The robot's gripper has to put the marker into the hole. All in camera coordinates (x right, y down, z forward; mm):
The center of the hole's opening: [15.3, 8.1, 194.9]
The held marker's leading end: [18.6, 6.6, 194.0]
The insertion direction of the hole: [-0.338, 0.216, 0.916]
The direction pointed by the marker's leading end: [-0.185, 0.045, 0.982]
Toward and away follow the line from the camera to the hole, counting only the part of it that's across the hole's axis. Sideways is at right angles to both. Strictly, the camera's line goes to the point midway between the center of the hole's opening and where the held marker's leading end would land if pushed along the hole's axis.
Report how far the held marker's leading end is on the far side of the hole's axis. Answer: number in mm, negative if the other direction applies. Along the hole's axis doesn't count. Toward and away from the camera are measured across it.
3.0
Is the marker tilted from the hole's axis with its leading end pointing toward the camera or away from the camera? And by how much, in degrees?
Away, 12.5 deg
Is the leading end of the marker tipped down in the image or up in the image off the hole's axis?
Up
